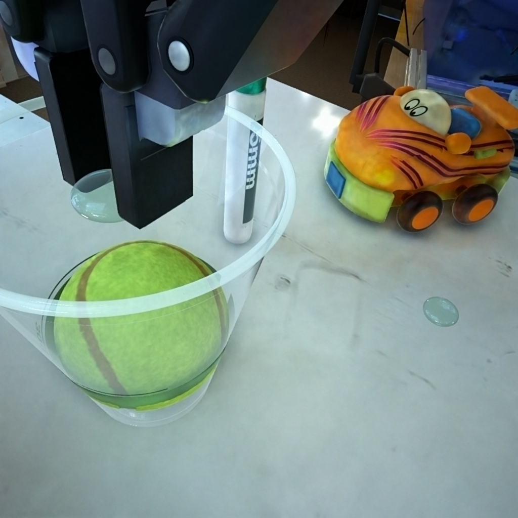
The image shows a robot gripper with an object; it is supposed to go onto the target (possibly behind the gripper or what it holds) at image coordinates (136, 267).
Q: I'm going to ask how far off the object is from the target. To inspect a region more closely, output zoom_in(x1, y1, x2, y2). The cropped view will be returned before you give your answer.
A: zoom_in(0, 140, 210, 350)
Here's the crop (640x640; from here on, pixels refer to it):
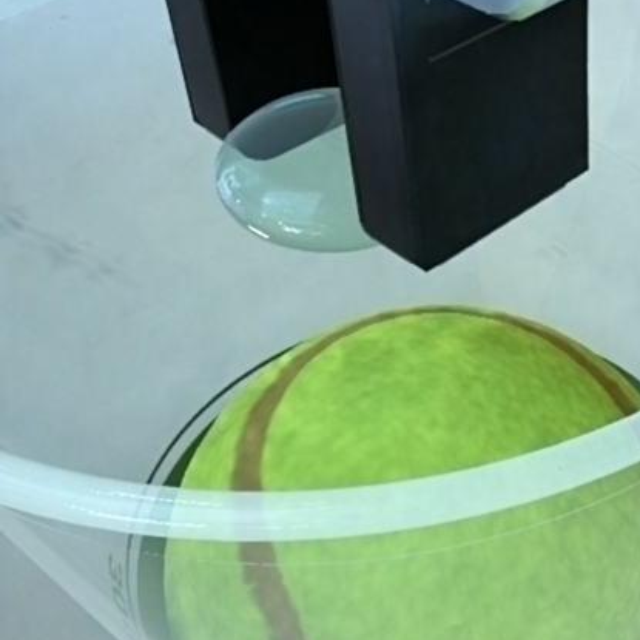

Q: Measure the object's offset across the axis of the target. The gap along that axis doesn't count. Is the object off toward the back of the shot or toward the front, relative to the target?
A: Toward the front

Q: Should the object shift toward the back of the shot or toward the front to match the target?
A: Toward the back

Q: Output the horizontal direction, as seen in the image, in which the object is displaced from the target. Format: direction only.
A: left

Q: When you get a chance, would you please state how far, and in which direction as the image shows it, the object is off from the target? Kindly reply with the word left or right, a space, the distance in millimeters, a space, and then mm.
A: left 4 mm

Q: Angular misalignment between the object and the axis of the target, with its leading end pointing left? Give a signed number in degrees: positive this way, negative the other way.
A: 1.2

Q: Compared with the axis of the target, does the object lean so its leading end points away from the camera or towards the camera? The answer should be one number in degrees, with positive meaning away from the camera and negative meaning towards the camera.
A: -1.1

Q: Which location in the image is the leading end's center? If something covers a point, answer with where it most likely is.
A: (341, 194)

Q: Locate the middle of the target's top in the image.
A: (416, 387)

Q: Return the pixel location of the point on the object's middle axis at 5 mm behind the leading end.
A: (334, 150)

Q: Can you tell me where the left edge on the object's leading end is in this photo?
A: (225, 207)

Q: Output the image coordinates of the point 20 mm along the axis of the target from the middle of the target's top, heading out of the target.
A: (393, 251)

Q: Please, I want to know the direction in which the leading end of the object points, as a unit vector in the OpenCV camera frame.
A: [-0.11, 0.70, 0.70]

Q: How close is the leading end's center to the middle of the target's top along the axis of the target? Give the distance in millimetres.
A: 29 mm

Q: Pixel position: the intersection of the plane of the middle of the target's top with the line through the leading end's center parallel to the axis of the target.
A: (383, 402)

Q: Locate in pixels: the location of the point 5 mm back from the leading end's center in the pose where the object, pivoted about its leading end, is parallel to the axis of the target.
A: (333, 150)
